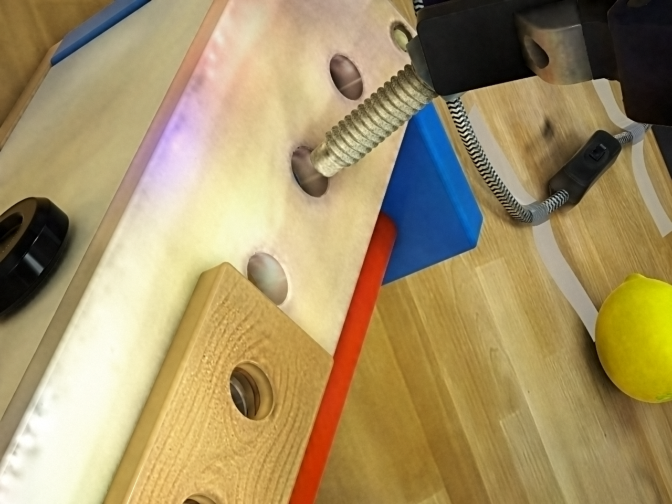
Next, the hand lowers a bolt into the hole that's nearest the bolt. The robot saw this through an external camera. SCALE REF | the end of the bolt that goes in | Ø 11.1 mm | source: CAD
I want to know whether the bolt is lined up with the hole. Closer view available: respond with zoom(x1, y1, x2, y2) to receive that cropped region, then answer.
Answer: zoom(250, 20, 460, 230)
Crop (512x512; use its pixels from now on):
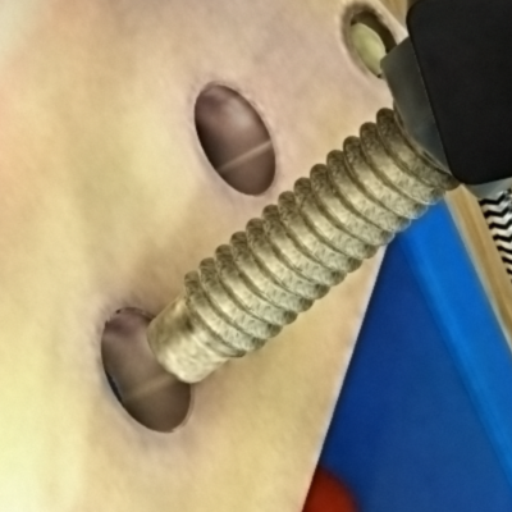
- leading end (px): [171, 354]
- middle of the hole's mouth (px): [148, 369]
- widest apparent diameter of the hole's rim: 128 px
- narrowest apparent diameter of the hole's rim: 77 px
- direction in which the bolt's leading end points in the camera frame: [-0.69, 0.54, 0.48]
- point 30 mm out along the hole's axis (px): [350, 269]
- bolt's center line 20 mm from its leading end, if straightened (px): [306, 287]
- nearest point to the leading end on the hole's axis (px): [175, 356]
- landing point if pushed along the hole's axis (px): [143, 368]
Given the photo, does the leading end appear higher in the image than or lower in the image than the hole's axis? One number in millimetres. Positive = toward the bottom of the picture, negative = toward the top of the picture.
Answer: -0.4
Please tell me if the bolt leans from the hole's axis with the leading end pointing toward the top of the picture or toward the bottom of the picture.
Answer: down
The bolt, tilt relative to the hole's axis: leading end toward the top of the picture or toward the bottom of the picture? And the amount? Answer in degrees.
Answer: 12° down
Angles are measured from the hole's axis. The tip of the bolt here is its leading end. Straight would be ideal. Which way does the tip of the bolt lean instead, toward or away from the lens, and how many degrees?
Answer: Toward the lens, 9°
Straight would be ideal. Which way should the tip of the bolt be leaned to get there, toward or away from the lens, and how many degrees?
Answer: Away from the lens, 9°
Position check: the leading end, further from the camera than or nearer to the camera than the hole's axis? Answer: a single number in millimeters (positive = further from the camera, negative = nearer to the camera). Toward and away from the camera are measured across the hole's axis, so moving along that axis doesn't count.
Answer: -0.6
